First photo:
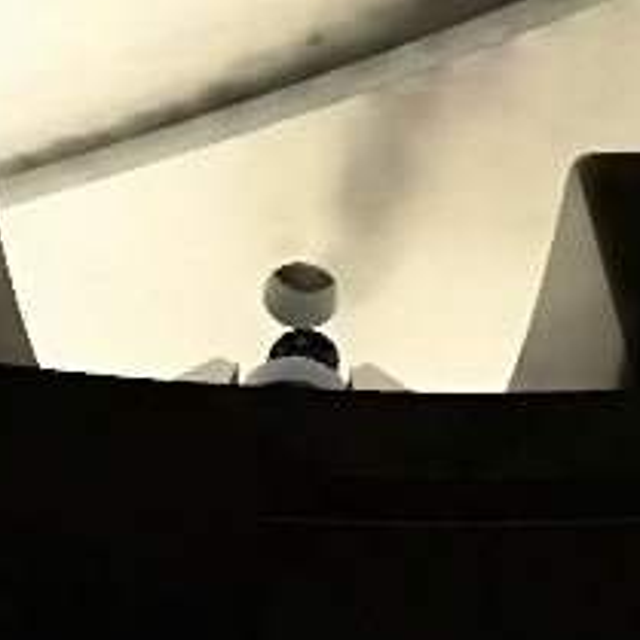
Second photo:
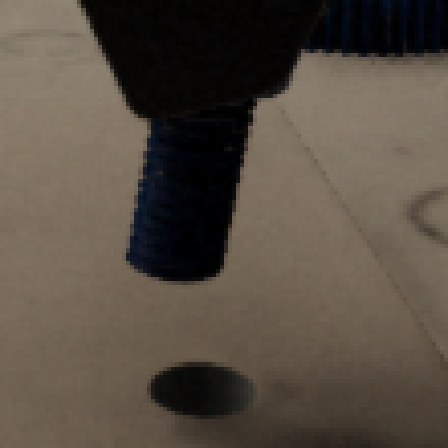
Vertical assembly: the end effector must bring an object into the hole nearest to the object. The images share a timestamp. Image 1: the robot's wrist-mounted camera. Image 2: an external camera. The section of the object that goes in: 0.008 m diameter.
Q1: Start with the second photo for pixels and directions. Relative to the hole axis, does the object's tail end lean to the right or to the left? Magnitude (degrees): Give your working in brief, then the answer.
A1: Leading end at [174, 261]
10 mm back along its center line: [194, 152]
If it were straight, that would be at [177, 149]
The difference has a component of 17.8 px to the right
At about 12.44 px/mm, that's 17.8 / 12.44 = 1.4 mm
Its tail end leans asin(1.4 / 10) = 8° that way, so its leading end points to the left
=> 8° right

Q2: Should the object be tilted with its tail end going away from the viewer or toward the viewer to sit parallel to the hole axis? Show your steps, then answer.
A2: Leading end at [174, 261]
10 mm back along its center line: [194, 152]
If it were straight, that would be at [177, 149]
The difference has a component of 1.8 px toward the viewer
At about 4.46 px/mm, that's 1.8 / 4.46 = 0.4 mm
Its tail end leans asin(0.4 / 10) = 2° that way, so its leading end points away from the viewer
=> away

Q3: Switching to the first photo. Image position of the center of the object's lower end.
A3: [304, 359]

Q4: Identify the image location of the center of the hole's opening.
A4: [300, 296]

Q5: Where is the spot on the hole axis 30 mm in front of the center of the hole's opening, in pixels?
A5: [279, 412]

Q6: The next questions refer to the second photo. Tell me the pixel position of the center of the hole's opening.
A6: [202, 388]

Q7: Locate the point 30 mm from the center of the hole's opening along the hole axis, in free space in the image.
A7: [212, 58]

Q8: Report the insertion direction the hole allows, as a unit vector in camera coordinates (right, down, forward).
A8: [0.01, 0.92, 0.39]

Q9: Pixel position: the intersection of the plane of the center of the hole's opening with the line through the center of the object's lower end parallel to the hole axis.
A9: [172, 391]

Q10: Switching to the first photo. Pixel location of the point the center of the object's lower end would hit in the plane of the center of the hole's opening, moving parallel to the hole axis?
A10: [311, 314]
